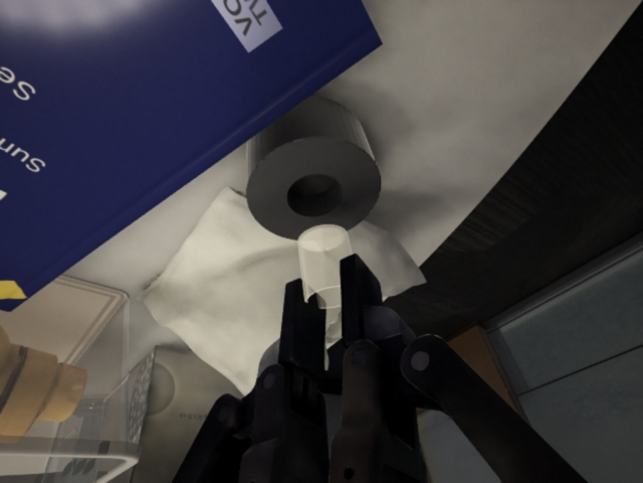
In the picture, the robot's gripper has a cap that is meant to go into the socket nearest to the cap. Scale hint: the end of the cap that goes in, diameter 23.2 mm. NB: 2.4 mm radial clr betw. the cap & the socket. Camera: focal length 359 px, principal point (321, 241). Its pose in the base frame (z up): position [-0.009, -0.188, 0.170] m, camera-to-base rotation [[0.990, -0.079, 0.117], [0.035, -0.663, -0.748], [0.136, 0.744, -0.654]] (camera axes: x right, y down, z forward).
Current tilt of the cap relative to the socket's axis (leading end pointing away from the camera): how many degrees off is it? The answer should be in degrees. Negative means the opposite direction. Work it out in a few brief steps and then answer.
If it were straight, the cap would be seen about 49° from end-on
It's seen about 59° from end-on
Its rear end leans 59 - 49 = 10° further from the camera, so its leading end points nearer to the camera
Answer: -10

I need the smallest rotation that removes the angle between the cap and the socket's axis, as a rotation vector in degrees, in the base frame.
[-11, -1, 0]

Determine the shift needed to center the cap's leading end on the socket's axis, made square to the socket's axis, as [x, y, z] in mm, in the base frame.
[0.0, 0.3, 0.0]

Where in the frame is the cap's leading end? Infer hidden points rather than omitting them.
(322, 237)

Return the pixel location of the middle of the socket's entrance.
(315, 196)

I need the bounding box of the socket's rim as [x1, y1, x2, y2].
[286, 173, 342, 216]

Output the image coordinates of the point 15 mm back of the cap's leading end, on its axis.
(327, 267)

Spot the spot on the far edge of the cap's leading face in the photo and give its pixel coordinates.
(324, 249)

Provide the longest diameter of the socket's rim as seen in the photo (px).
56

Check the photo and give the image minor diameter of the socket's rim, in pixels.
42

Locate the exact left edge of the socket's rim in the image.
(287, 201)

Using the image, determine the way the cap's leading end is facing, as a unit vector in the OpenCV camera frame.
[-0.15, -0.85, 0.50]

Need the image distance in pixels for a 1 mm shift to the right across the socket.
2.0

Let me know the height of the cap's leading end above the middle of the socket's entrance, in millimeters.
27.2

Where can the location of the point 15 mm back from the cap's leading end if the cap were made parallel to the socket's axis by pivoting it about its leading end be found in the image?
(327, 263)

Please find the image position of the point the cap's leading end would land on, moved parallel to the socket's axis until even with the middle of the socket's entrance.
(315, 197)
